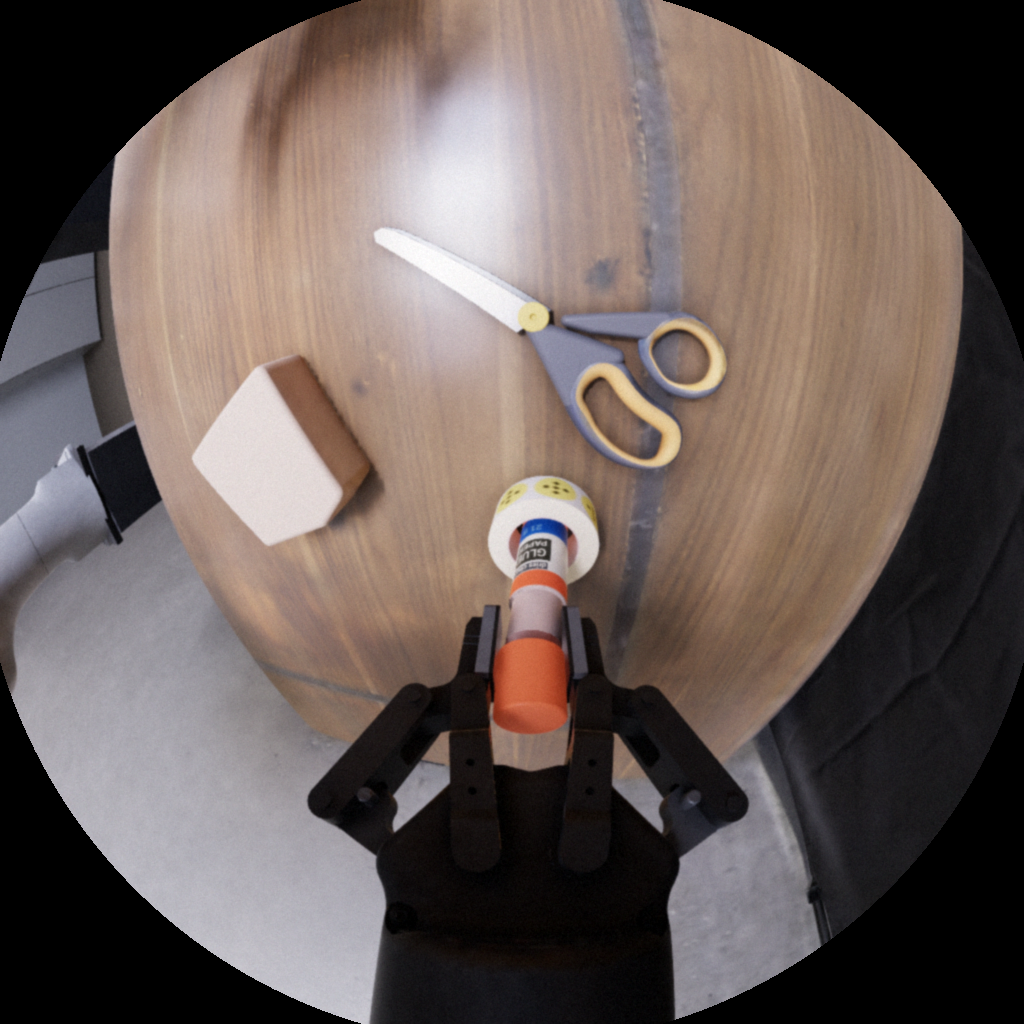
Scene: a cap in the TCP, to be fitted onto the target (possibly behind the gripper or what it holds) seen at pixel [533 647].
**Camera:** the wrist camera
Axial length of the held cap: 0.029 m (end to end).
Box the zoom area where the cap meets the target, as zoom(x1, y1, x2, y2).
zoom(450, 590, 620, 760)
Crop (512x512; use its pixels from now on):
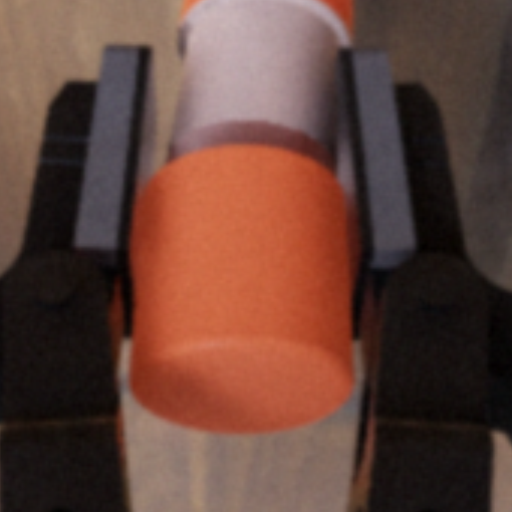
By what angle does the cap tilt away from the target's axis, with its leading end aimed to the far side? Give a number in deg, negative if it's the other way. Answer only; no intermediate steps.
0
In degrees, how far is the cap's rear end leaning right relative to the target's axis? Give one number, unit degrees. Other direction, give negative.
5
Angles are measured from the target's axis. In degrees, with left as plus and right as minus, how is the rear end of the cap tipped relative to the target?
-5°
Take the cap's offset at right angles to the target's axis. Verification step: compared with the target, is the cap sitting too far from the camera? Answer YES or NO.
NO
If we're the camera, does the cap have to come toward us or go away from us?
away from us
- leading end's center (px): (243, 205)
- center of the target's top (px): (251, 173)
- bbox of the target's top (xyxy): [165, 119, 337, 221]
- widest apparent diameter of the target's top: 173 px
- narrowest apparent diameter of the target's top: 102 px
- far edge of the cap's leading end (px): (237, 258)
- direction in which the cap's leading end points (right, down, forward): [0.04, -0.53, 0.85]
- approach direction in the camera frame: [0.12, -0.52, 0.84]
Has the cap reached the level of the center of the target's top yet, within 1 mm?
no
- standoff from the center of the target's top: 7 mm
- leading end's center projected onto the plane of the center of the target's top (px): (247, 166)
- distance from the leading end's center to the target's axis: 2 mm
